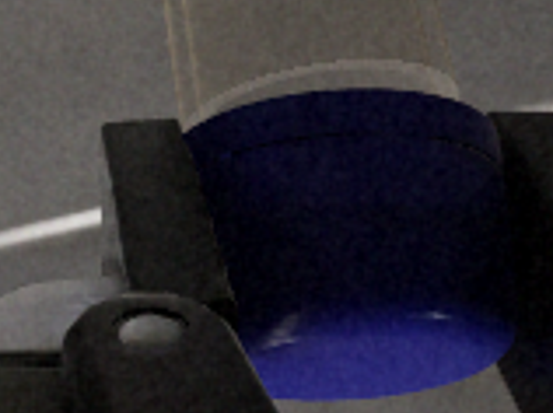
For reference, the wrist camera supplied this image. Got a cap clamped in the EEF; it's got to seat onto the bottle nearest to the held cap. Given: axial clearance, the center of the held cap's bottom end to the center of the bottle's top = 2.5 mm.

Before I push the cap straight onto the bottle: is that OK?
Not yet. Tilt the cap's tail end 4° to the right, pivoting on its leading end. Shift the cap 1.8 mm nearer to the camera. Then guide it straight on.
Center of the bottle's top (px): [319, 118]
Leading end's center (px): [329, 150]
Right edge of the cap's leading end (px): [497, 133]
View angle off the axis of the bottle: 69°
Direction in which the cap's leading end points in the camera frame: [-0.03, -0.89, 0.46]
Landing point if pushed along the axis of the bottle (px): [324, 125]
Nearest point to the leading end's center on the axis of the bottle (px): [324, 144]
